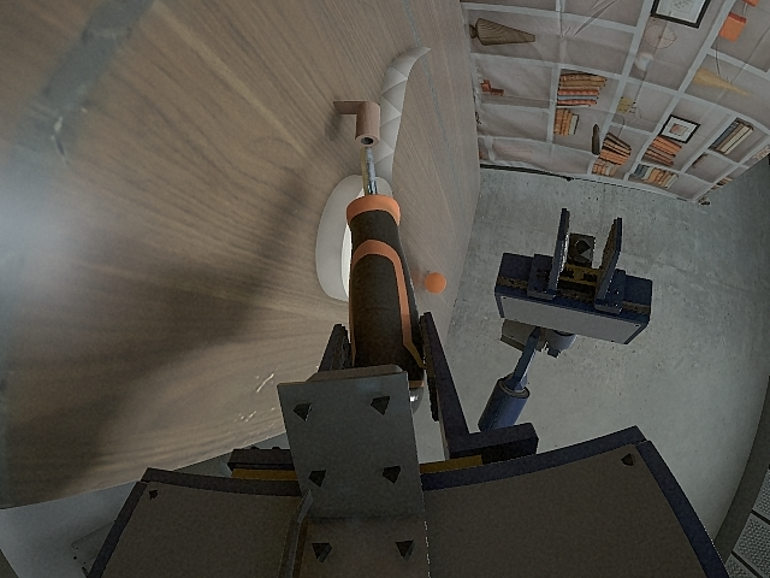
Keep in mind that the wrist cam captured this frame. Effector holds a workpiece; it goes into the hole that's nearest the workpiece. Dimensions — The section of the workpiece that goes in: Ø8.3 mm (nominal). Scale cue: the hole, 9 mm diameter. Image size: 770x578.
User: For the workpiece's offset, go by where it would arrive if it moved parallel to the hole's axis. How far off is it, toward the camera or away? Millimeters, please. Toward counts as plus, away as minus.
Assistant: +6.5 mm
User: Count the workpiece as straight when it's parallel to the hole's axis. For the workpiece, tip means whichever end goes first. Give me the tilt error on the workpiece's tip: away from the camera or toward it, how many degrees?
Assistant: Away from the camera, 12°
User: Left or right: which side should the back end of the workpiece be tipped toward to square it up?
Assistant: Left
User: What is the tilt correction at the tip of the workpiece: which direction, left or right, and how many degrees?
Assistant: Right, 6°
